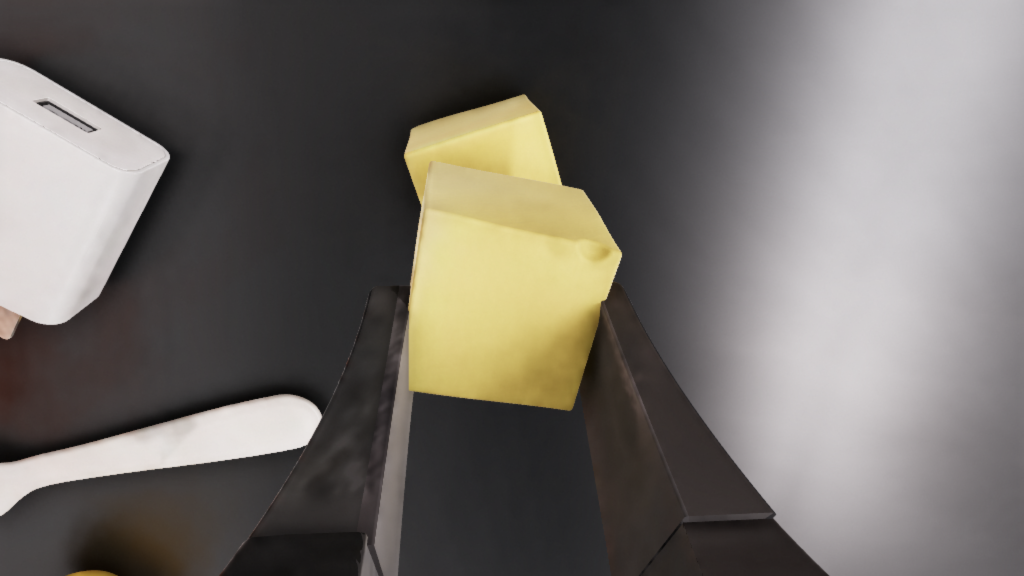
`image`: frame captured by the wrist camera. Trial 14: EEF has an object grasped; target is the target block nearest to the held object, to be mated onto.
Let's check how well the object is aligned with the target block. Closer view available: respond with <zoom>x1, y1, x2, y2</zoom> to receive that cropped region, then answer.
<zoom>270, 10, 680, 420</zoom>
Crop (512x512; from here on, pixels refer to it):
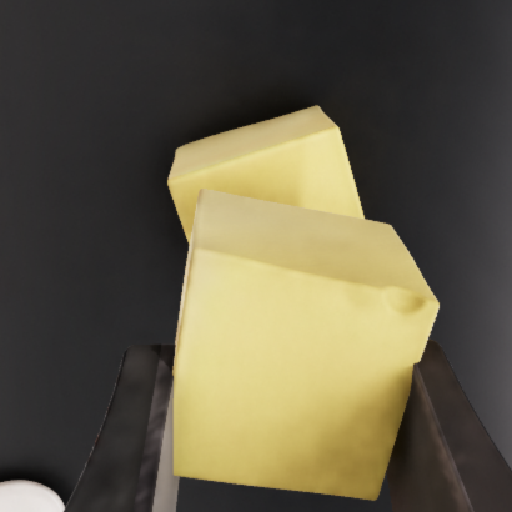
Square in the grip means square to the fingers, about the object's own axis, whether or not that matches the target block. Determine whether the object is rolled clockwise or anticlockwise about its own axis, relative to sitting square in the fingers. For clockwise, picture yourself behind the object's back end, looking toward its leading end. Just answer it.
Clockwise
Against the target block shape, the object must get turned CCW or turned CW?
CCW
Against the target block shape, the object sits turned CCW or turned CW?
CW
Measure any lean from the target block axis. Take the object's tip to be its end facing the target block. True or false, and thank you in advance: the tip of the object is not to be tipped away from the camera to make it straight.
False
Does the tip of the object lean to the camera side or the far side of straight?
It leans to the camera side, by 3°.
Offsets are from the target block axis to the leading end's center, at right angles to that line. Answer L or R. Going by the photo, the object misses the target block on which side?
L
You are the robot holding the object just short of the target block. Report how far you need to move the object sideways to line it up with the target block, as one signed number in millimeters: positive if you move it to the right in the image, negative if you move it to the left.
+1.5 mm
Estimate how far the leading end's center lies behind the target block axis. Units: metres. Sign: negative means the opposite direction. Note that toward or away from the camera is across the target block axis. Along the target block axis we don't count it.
0.0064
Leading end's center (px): (279, 298)
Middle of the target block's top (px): (278, 238)
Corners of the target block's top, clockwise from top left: (165, 178), (341, 126), (383, 293), (221, 340)
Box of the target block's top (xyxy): [165, 126, 383, 340]
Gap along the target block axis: 0.0163 m
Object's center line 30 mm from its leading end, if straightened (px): (288, 367)
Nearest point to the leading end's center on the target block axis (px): (282, 262)
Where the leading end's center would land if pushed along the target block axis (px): (275, 270)
